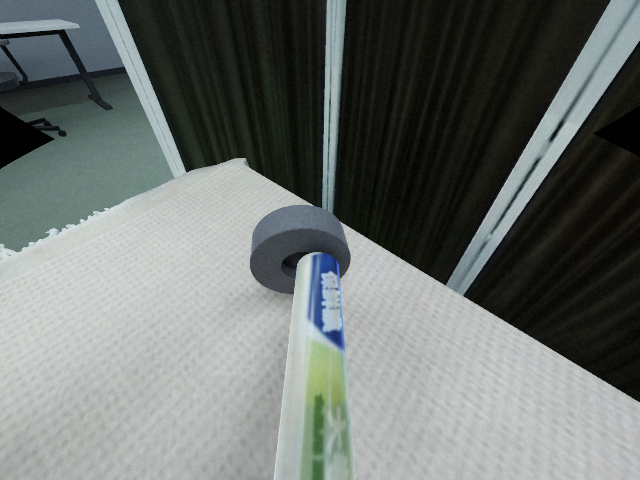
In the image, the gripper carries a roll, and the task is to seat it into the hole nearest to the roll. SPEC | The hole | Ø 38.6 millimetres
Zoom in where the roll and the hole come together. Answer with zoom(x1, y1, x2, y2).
zoom(100, 140, 400, 440)
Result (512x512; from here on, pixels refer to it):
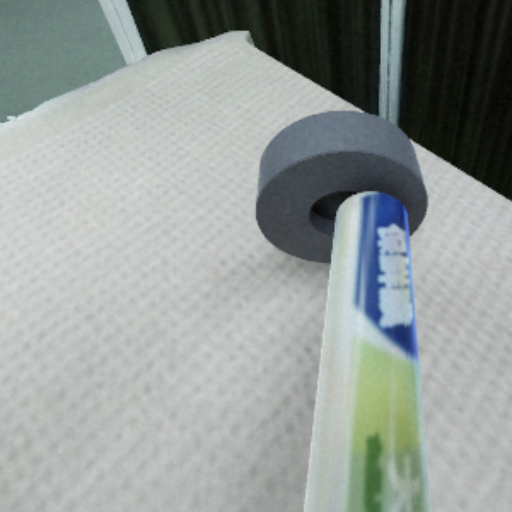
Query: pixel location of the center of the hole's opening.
(343, 214)
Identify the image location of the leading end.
(371, 217)
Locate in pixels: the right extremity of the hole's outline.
(378, 210)
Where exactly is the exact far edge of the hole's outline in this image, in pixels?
(347, 235)
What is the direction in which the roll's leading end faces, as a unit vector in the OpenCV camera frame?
[0.00, -0.60, 0.80]
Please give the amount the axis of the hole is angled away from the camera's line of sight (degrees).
49.9 degrees
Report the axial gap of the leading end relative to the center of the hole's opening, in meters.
0.009 m
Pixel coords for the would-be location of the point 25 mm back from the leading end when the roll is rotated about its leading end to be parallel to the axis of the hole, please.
(377, 256)
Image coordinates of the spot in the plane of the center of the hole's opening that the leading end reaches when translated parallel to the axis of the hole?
(369, 204)
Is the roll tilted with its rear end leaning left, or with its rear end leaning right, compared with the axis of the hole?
left
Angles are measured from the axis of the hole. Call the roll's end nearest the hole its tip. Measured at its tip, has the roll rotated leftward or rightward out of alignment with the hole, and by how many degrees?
Rightward, 6.8°
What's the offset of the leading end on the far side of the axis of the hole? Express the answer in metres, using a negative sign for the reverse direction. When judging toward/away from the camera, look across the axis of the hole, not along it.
-0.006
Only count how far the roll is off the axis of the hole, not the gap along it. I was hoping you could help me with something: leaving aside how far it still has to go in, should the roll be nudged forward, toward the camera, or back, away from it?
back
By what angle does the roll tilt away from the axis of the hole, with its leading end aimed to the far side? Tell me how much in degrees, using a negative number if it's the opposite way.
8.1
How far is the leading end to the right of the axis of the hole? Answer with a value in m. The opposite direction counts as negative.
0.015
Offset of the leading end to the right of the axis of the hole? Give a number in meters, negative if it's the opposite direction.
0.015
